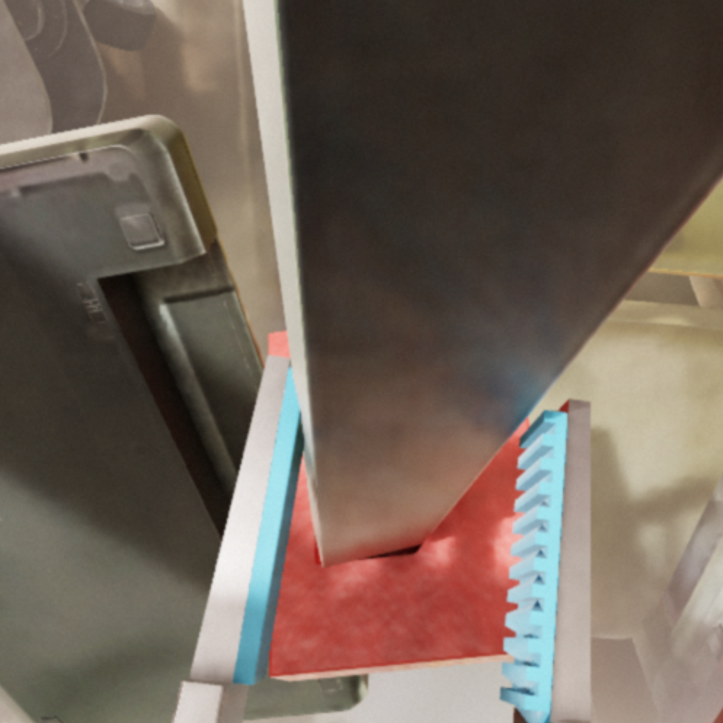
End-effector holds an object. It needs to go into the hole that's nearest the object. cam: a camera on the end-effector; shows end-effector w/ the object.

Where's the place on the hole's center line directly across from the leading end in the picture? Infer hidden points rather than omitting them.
(366, 516)
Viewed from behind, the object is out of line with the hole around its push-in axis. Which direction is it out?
Counterclockwise
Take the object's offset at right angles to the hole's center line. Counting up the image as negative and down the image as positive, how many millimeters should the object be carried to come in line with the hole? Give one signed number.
-1 mm
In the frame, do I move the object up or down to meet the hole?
up
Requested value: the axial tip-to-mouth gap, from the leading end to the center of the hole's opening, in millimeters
9
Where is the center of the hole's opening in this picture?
(372, 524)
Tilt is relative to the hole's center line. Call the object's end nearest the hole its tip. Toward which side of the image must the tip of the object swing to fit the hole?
Right
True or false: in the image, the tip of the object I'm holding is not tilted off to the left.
False
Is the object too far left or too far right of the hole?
right
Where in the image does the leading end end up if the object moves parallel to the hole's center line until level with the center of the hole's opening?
(379, 527)
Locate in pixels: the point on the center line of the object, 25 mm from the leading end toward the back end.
(379, 503)
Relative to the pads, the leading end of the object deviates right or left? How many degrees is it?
1° left
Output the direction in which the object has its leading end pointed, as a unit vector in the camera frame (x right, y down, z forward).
[-0.10, 0.29, 0.95]
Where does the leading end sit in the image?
(374, 519)
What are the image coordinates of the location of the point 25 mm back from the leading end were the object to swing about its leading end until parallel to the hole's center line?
(359, 496)
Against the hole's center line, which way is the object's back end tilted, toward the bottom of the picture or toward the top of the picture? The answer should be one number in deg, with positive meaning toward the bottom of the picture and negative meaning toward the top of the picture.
5
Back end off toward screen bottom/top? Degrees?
Toward screen bottom, 5°
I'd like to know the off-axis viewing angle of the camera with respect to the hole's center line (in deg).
19
